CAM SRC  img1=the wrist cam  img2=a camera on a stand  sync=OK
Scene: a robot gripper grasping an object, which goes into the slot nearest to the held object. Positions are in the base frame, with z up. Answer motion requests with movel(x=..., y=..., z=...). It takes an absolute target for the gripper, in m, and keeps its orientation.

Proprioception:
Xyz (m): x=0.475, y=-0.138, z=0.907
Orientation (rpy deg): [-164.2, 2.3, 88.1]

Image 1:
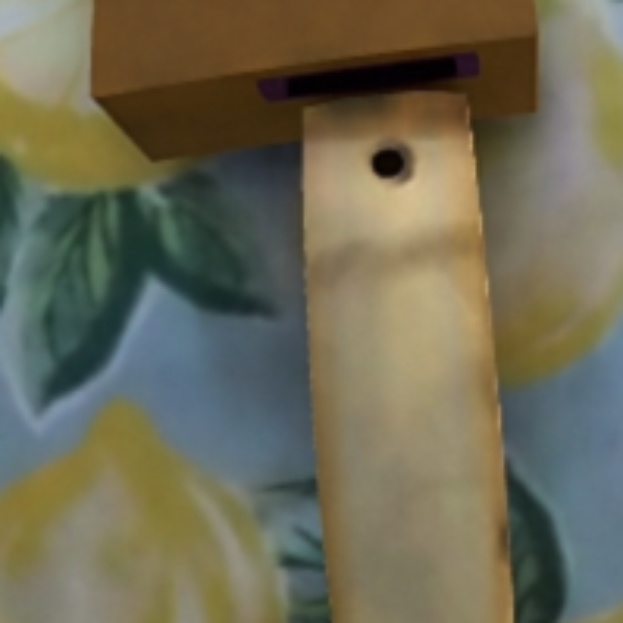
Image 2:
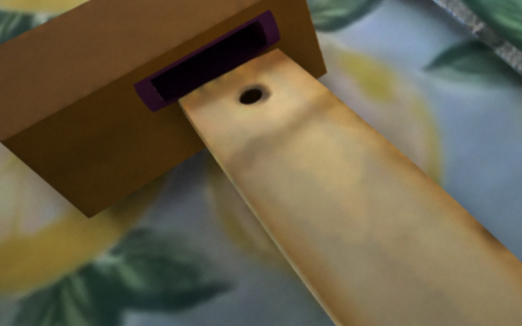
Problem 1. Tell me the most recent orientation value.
[-164.2, 2.3, 88.1]
